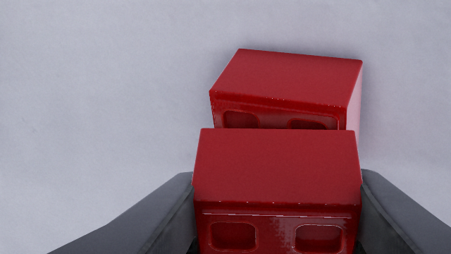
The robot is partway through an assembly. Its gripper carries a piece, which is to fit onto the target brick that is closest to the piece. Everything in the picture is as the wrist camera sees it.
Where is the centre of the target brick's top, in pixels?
(275, 158)
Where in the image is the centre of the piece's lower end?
(275, 180)
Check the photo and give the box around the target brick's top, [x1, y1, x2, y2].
[210, 99, 338, 213]
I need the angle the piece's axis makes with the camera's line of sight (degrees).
48
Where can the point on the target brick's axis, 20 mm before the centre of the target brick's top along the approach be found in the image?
(246, 221)
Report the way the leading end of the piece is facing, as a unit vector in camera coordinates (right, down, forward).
[0.08, -0.67, 0.74]
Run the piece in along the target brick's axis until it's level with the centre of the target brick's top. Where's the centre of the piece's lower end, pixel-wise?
(284, 160)
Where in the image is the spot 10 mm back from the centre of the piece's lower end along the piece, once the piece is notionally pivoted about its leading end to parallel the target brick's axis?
(261, 213)
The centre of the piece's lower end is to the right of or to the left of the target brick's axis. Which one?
right
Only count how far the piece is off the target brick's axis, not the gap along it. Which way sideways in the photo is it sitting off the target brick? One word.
right
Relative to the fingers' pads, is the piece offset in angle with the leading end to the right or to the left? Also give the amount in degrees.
1 degree right
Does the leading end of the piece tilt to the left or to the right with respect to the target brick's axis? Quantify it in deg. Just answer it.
17 degrees left
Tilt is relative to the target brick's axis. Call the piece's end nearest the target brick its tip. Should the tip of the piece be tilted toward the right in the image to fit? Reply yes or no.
yes
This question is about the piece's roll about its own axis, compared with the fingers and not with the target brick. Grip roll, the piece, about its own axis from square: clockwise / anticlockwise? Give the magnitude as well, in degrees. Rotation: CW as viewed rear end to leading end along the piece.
0 degrees
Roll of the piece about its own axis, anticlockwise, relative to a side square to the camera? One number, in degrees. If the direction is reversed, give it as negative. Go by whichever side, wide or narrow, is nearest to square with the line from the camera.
0
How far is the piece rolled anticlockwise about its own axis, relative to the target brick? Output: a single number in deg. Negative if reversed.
-4
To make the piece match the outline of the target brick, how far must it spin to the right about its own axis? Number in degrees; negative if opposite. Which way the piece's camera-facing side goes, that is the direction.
-4
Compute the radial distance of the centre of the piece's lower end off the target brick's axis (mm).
2.2
